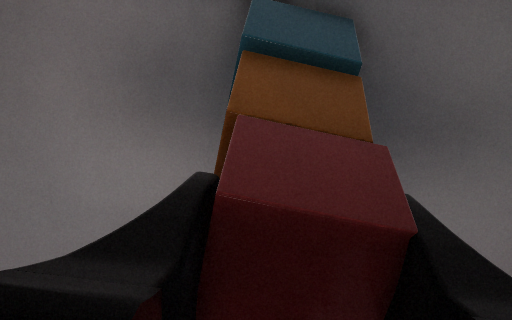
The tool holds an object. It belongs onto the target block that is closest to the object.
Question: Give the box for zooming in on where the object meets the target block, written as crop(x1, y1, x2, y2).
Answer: crop(140, 10, 450, 320)
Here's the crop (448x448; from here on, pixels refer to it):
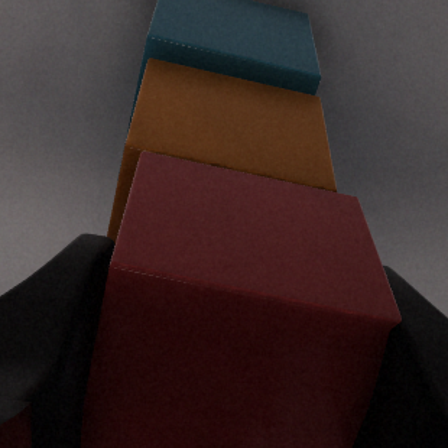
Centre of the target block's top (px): (207, 252)
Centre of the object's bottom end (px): (224, 266)
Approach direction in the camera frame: [0.08, -0.57, 0.82]
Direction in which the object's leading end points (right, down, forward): [0.07, -0.45, 0.89]
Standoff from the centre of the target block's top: 4.8 mm
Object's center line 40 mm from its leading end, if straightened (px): (218, 433)
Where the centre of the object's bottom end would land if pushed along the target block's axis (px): (224, 250)
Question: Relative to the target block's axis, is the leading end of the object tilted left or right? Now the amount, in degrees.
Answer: Left, 0.5 deg
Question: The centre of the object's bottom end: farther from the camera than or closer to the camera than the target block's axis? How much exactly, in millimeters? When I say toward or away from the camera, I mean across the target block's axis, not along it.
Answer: Closer, 0.5 mm
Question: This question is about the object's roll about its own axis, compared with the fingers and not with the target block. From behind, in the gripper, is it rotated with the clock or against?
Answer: with
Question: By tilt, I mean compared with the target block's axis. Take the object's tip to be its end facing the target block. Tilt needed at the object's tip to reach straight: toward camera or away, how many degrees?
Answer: Toward, 7.9°
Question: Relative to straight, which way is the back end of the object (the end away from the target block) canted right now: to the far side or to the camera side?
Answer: Camera side
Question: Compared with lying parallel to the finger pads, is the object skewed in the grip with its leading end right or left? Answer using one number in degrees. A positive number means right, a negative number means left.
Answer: 0.0
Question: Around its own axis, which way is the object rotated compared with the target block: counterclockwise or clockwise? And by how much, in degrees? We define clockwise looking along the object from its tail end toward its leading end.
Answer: Counterclockwise, 0.9 deg
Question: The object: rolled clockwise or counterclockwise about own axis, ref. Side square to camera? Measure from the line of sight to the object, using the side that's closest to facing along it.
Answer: Clockwise
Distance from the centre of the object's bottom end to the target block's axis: 3.5 mm
